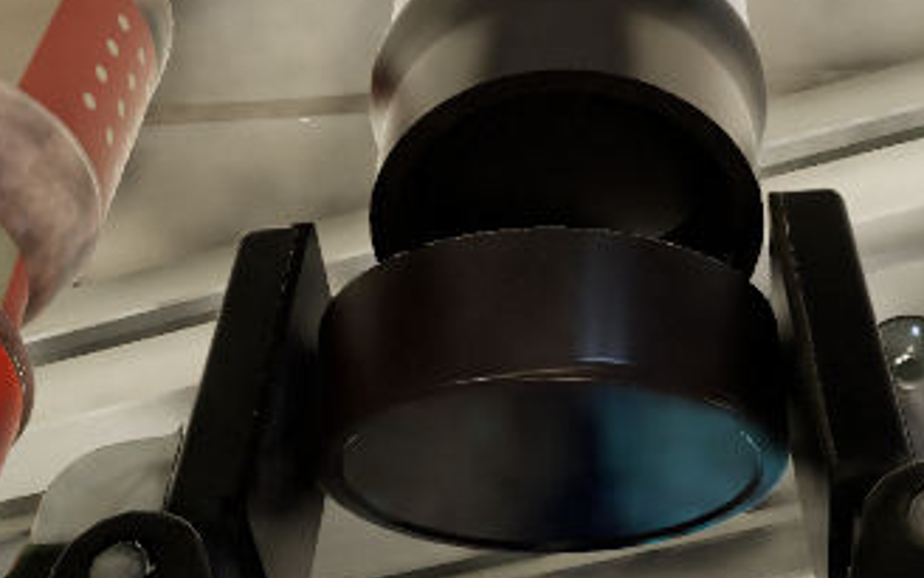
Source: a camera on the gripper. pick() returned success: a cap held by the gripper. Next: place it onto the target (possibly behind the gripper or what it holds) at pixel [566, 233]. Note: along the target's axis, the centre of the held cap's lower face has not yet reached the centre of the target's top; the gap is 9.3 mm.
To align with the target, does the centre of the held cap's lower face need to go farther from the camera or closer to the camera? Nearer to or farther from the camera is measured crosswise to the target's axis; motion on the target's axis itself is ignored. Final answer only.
closer

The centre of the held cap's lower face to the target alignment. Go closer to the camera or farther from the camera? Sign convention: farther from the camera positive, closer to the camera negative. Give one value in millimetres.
-6.0

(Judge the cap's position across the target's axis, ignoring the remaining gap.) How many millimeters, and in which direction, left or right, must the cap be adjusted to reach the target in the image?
1.7 mm, right

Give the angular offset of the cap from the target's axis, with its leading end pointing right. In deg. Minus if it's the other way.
-1

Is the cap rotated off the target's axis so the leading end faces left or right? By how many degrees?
1 degree left

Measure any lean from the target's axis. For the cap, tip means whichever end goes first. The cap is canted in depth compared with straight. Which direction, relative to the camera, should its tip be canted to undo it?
Away from the camera

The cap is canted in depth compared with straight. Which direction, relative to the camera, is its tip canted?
Toward the camera

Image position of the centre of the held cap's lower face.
(548, 340)

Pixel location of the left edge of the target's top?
(367, 230)

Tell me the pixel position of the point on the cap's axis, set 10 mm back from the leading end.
(549, 437)

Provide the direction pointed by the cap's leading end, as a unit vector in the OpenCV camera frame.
[-0.01, -0.81, 0.59]

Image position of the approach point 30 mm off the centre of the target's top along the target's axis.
(565, 462)

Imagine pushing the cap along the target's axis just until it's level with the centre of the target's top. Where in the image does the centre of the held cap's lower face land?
(549, 277)
